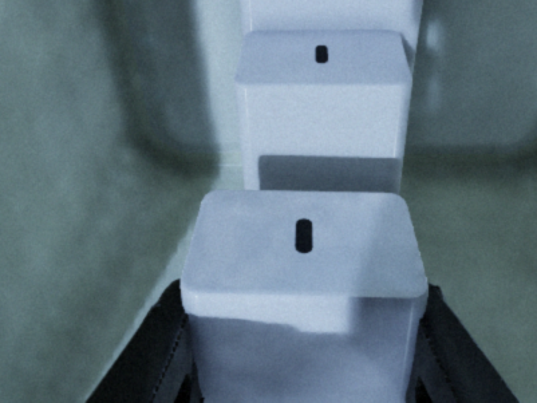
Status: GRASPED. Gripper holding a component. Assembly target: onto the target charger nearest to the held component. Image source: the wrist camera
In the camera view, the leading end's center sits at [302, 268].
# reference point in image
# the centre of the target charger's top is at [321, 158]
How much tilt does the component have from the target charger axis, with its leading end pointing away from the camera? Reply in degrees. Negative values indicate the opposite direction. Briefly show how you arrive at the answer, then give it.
If it were straight, the component would be seen about 53° from end-on
It's seen about 46° from end-on
Its tail end leans 53 - 46 = 7° nearer to the camera, so its leading end points further from the camera
So: 7
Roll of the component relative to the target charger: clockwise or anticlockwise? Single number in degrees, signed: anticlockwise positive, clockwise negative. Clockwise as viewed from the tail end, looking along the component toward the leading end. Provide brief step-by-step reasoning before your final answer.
Across its leading end, its midline runs from [214, 266] to [391, 270]
Matched to the target charger, that would run from [214, 268] to [391, 268]
So it's rolled about 2° clockwise
So: -2
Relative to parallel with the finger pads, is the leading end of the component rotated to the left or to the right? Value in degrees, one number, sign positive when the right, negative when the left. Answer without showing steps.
1
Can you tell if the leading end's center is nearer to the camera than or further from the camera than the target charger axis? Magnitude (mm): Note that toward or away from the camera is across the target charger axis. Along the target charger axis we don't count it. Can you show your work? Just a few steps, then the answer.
Leading end at [302, 268], target charger at [321, 158]
Gap along the axis ≈ 23.8 mm
Pushed straight on, it lands at [304, 188]
Its miss has a component of 29.4 px further from the camera
Scale that way ≈ 3.01 px/mm
Offset = 29.4 / 3.01 = 9.8 mm
So: further, 9.8 mm
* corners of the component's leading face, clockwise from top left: [207, 186], [401, 190], [383, 338], [219, 334]
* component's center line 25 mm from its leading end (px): [301, 379]
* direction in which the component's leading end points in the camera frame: [0.03, -0.44, 0.90]
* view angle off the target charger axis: 42 degrees
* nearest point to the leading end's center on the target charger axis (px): [322, 238]
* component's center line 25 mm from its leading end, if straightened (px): [299, 390]
